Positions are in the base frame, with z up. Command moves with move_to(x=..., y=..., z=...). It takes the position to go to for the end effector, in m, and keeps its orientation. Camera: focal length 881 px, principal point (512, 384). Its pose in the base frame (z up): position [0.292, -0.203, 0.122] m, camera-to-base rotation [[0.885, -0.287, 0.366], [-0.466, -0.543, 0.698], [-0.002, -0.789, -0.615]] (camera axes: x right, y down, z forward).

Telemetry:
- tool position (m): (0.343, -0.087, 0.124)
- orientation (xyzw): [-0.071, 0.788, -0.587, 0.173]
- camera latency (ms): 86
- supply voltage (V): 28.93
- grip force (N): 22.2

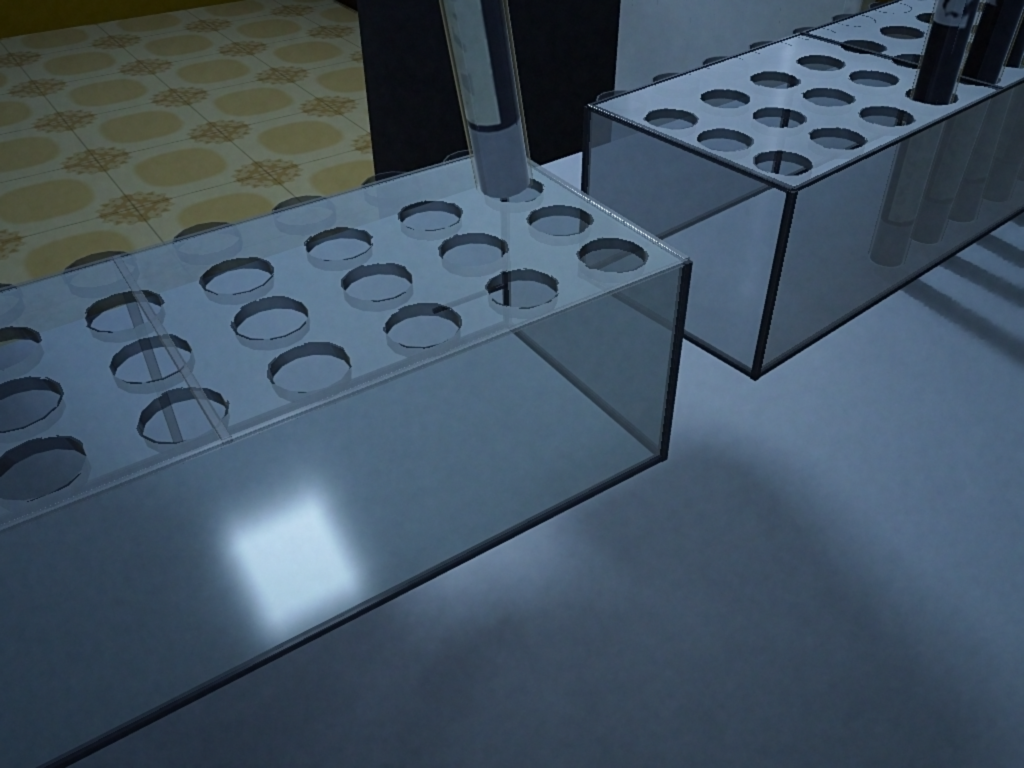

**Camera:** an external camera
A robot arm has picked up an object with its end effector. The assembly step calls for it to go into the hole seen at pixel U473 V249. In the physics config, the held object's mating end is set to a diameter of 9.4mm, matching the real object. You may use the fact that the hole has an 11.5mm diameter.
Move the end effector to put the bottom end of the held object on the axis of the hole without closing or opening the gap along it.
move_to(x=0.339, y=-0.083, z=0.124)

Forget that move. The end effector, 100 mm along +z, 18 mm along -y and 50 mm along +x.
move_to(x=0.393, y=-0.105, z=0.224)
